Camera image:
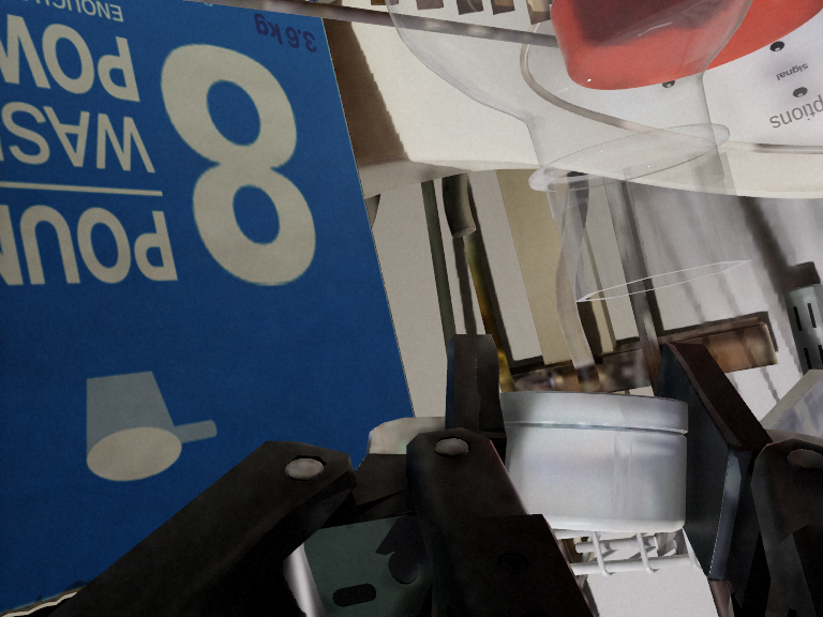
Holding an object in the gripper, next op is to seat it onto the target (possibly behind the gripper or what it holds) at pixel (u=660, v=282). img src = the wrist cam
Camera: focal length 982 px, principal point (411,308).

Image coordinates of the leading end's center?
(586,399)
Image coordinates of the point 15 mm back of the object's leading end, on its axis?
(584,496)
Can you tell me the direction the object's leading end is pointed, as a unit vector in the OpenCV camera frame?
[0.05, -0.99, 0.16]
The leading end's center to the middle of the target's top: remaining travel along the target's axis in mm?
15.1 mm
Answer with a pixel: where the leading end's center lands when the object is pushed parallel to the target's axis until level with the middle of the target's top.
(564,307)
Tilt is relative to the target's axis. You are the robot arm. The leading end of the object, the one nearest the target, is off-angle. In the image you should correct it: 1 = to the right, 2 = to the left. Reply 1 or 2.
2
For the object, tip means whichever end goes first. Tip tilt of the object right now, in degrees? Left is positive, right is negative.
-14°
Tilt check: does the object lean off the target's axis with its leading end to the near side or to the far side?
Far side
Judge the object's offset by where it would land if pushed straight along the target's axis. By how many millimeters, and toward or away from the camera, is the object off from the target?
6.3 mm away from the camera.
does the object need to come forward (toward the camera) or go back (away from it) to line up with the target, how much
forward, 6.3 mm
